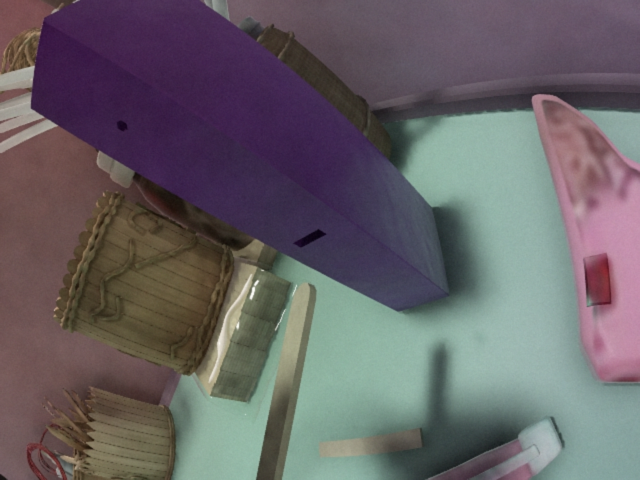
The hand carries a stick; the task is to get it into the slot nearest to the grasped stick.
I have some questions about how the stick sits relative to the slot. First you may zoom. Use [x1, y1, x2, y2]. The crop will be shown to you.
[170, 130, 460, 420]
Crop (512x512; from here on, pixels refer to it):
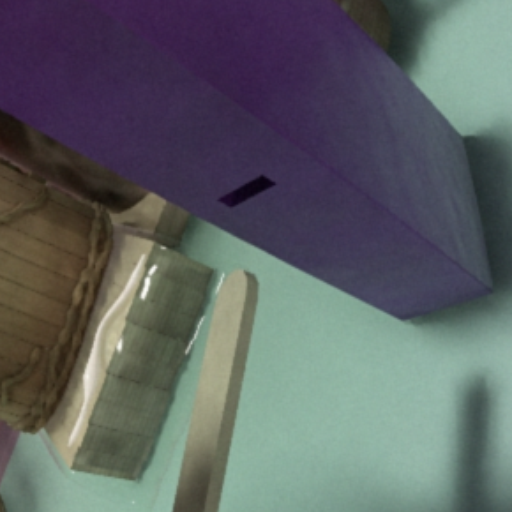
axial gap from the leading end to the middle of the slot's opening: 14.4 mm
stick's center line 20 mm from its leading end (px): (215, 402)
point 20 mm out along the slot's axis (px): (237, 305)

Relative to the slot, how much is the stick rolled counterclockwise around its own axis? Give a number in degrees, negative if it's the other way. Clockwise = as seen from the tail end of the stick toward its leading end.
+13

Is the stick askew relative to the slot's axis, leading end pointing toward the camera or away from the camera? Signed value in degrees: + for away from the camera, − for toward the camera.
-6

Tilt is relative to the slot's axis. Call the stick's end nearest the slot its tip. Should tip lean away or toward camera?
away
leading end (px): (241, 271)
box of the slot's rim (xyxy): [216, 174, 276, 207]
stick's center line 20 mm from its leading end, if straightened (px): (232, 402)
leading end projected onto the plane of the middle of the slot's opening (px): (247, 192)

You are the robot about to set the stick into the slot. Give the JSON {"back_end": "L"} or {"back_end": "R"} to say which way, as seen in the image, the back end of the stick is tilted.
{"back_end": "L"}

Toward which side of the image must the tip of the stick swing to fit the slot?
Left
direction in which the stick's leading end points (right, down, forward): [0.17, -0.87, 0.47]
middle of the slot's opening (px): (246, 192)
